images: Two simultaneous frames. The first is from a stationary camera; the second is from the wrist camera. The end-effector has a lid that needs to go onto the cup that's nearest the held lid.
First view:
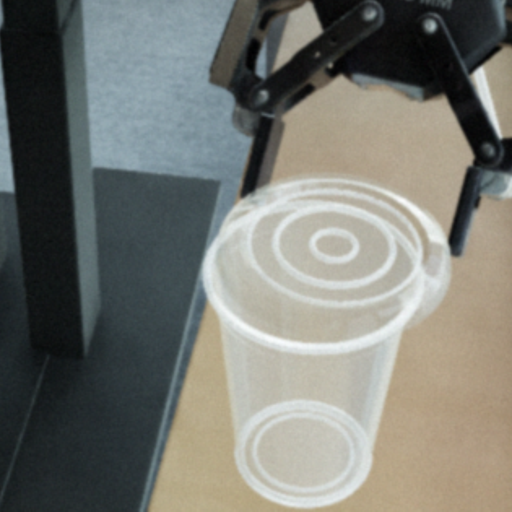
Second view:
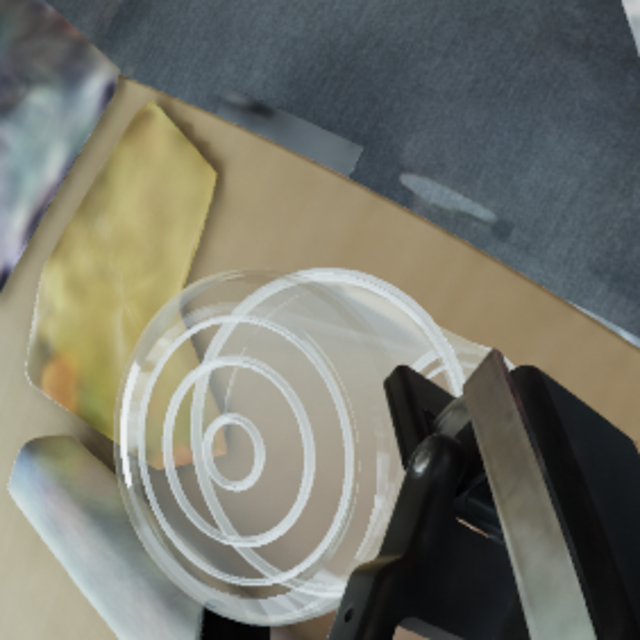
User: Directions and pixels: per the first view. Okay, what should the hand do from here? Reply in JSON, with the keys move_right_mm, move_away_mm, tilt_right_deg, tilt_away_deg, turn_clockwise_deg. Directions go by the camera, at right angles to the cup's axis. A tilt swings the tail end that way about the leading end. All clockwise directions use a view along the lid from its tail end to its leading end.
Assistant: {"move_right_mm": -7.7, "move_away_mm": 8.0, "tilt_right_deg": -1, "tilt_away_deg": -1, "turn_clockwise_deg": 0}
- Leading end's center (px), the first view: x=332, y=260
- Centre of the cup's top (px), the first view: x=313, y=270
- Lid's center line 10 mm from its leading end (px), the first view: x=334, y=242
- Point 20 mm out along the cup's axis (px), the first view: x=315, y=234
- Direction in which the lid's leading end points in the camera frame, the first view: [-0.03, 0.76, 0.64]
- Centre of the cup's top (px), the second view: x=311, y=435
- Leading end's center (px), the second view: x=251, y=448
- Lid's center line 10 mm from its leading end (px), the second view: x=227, y=453
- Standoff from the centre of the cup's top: 1.36 cm
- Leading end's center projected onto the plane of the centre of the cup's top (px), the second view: x=280, y=445
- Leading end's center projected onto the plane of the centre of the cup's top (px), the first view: x=331, y=284
